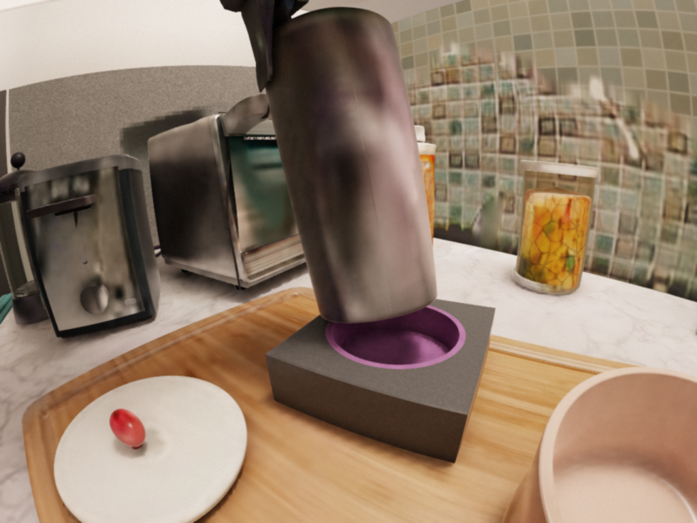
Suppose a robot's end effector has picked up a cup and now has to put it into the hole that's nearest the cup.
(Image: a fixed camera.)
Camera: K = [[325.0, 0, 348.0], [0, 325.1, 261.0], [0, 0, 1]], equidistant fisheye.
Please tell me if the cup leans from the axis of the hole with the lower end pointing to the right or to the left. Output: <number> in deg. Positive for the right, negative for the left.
10
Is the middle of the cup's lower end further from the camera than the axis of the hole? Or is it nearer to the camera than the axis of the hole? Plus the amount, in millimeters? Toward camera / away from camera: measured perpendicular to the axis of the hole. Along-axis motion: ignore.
Further, 10.9 mm
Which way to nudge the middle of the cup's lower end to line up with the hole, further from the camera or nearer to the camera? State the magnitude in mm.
Nearer, 10.9 mm
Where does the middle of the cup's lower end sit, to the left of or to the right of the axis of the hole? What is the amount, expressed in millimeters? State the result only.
Left, 10.2 mm
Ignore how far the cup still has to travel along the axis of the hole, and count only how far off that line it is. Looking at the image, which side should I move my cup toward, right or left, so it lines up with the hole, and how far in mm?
Right, 10.2 mm
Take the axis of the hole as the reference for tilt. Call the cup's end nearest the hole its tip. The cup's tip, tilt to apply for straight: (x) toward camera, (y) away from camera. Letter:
y
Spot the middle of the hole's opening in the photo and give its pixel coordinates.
(395, 328)
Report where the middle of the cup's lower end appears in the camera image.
(378, 305)
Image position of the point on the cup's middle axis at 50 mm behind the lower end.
(363, 224)
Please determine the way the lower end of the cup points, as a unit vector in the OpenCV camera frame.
[0.18, 0.98, 0.08]
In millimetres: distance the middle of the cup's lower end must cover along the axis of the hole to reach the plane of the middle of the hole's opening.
9.8 mm
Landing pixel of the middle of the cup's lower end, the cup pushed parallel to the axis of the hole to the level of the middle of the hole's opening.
(378, 319)
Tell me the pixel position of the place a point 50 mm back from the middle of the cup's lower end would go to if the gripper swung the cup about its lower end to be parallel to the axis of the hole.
(377, 224)
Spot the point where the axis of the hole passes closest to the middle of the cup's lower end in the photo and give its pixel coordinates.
(395, 313)
